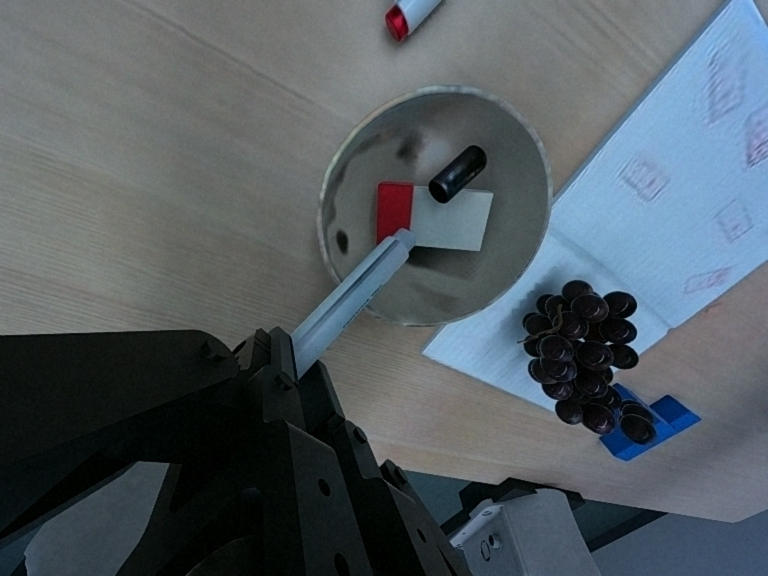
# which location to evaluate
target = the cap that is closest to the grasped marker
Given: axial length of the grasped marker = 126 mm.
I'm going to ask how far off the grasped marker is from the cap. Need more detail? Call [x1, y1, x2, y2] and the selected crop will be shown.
[340, 140, 520, 320]
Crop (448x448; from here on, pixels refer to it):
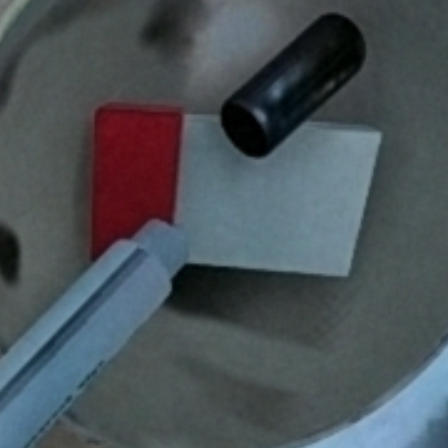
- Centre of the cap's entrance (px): (243, 131)
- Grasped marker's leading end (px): (182, 226)
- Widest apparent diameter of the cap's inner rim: 60 px
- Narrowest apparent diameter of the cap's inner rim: 32 px
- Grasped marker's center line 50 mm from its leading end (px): (18, 400)
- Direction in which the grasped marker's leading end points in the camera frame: [0.63, -0.71, 0.32]
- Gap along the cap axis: 25 mm
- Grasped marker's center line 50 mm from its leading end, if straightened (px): (2, 391)
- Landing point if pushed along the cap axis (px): (265, 149)
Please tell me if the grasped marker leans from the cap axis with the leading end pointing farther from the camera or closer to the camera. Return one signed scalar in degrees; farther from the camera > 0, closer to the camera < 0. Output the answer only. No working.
12
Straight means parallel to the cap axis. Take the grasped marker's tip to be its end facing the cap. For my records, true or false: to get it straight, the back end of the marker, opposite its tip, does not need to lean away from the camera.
False
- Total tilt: 12°
